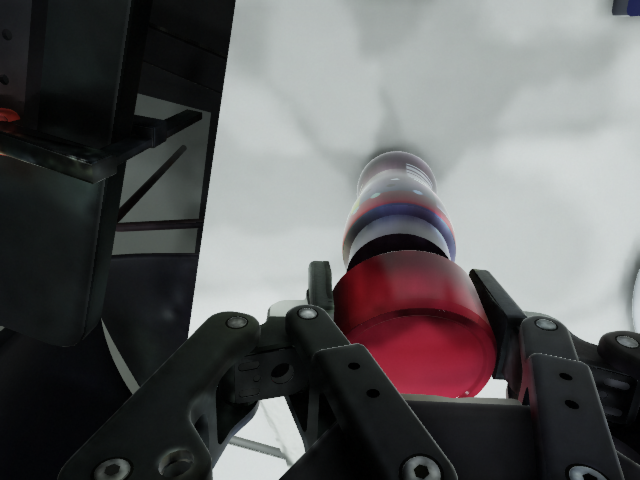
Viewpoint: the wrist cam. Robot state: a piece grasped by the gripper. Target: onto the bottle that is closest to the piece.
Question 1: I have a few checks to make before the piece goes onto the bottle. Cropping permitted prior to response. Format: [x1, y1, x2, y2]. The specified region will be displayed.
[280, 190, 510, 420]
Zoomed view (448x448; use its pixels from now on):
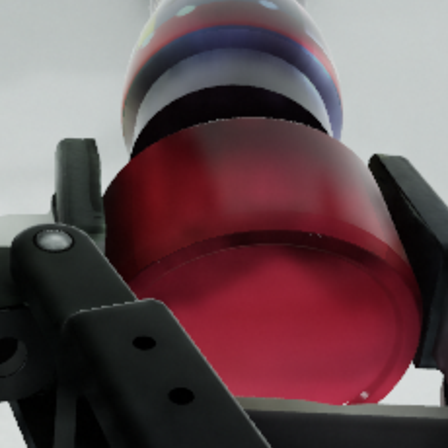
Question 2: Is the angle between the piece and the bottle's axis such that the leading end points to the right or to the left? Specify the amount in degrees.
left, 4.1°
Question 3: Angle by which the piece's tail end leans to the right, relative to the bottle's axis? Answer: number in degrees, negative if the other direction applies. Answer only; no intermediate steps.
4.1
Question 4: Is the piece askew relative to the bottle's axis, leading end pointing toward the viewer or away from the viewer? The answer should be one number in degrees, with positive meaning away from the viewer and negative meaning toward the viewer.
-7.3
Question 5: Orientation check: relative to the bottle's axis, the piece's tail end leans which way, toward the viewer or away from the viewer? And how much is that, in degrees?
away, 7.3°
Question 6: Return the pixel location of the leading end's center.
(235, 232)
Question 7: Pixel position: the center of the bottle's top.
(232, 180)
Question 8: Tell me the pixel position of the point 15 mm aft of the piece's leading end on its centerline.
(245, 292)
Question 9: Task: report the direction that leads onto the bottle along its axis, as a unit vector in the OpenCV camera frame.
[0.13, -0.43, 0.89]
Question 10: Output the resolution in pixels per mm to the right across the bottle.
5.1
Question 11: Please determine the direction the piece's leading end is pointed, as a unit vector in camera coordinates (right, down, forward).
[0.04, -0.54, 0.84]
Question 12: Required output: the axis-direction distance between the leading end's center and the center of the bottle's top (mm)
18.5 mm
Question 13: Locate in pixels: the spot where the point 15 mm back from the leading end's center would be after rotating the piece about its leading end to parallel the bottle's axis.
(238, 284)
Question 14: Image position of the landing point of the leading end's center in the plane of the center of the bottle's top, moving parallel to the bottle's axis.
(232, 179)
